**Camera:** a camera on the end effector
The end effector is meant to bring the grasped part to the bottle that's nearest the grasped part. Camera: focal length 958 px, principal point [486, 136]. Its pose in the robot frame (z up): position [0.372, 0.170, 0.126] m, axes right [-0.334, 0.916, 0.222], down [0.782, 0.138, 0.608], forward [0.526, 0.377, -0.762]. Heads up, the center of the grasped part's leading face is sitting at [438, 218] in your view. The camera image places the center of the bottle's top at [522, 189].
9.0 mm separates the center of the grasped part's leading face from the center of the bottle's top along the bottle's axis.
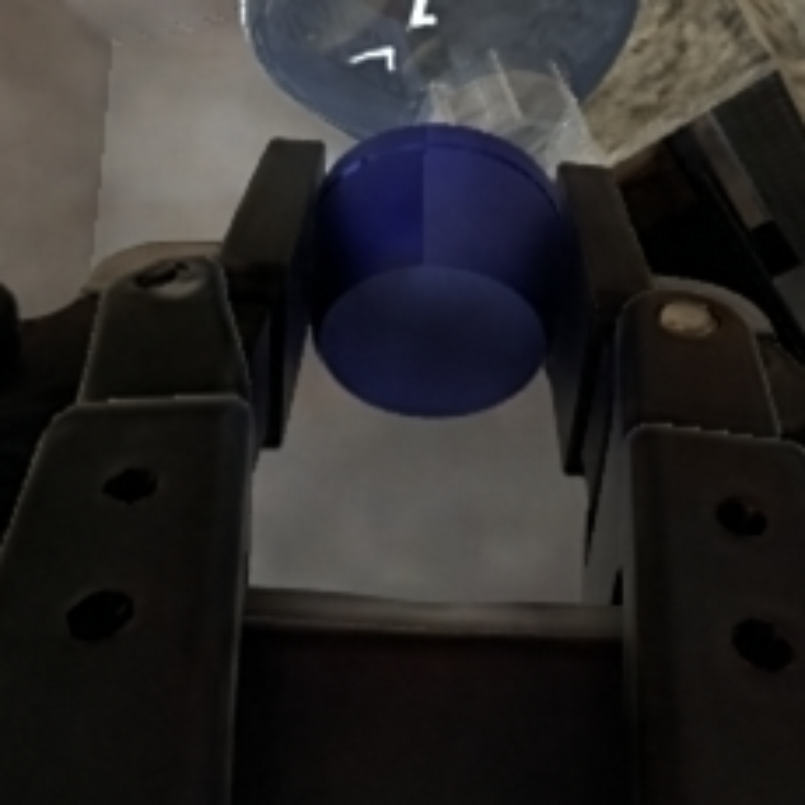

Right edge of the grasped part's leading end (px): [558, 194]
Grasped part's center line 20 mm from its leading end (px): [432, 337]
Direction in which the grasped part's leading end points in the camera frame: [-0.01, -0.60, 0.80]
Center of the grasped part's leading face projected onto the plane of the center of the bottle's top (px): [426, 173]
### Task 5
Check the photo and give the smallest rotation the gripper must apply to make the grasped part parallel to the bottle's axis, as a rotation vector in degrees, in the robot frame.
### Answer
[-12, -2, 0]
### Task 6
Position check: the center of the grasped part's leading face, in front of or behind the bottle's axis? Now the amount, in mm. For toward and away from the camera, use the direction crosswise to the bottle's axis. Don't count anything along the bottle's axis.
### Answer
In front, 9 mm
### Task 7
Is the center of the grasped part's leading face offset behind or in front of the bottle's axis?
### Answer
In front
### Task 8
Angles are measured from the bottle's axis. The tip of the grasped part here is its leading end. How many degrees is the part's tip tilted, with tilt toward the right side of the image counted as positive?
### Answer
11.5°
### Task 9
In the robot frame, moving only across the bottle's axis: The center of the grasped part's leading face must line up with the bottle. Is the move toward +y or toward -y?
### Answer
+y
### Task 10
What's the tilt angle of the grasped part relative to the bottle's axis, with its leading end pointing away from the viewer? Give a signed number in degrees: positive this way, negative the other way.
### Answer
4.7
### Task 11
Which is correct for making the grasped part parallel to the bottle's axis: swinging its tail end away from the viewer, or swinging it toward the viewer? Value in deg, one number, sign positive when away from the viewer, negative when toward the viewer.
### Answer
4.7
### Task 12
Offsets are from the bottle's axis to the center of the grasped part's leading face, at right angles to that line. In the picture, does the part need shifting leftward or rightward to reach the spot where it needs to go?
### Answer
It needs shifting rightward.
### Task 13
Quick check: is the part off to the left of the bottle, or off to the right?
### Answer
It's off to the left.
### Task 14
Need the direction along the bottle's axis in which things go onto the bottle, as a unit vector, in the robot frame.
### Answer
[0.00, 0.00, -1.00]
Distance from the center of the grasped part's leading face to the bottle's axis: 15 mm
